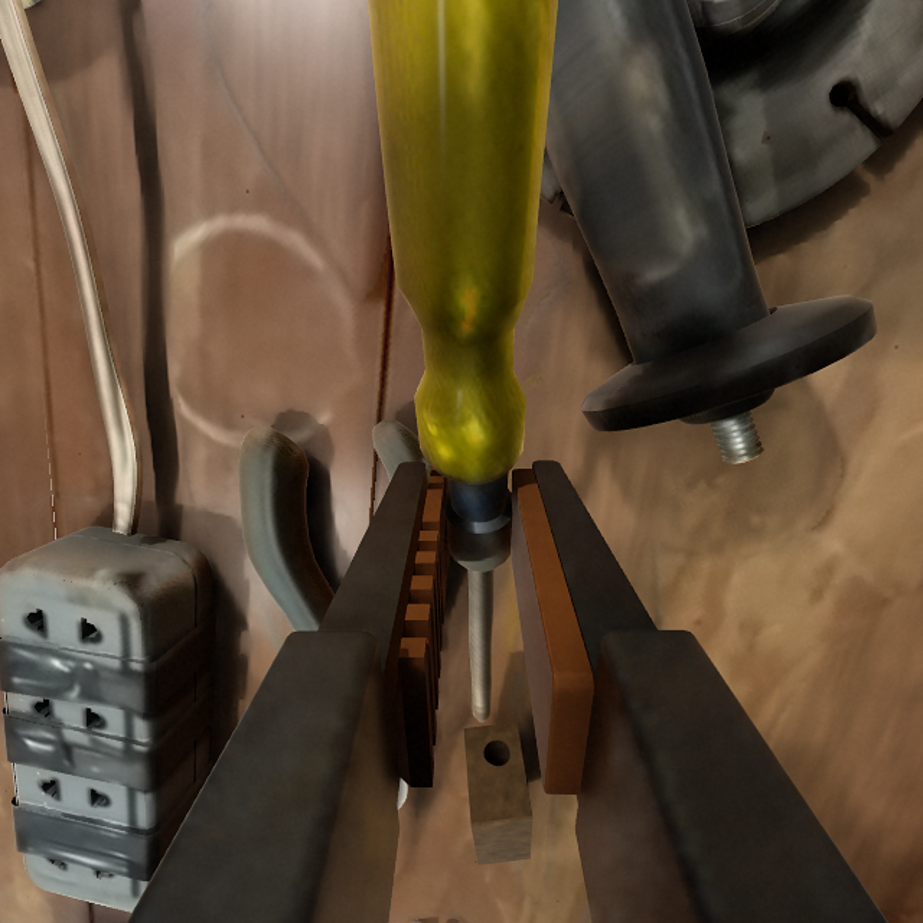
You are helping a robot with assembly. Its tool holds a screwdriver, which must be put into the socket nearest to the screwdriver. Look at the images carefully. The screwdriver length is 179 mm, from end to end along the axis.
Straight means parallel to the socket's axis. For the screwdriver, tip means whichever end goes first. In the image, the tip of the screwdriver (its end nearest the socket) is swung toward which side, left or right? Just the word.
left
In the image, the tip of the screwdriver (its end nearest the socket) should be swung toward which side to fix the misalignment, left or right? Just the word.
right
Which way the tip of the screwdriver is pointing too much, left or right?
It points too much to the left.
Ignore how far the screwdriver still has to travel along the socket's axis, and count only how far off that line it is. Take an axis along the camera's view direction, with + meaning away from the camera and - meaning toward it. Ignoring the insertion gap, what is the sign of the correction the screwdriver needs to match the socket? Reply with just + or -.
-
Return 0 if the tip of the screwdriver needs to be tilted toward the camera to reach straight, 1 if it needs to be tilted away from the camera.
0
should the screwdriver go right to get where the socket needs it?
yes
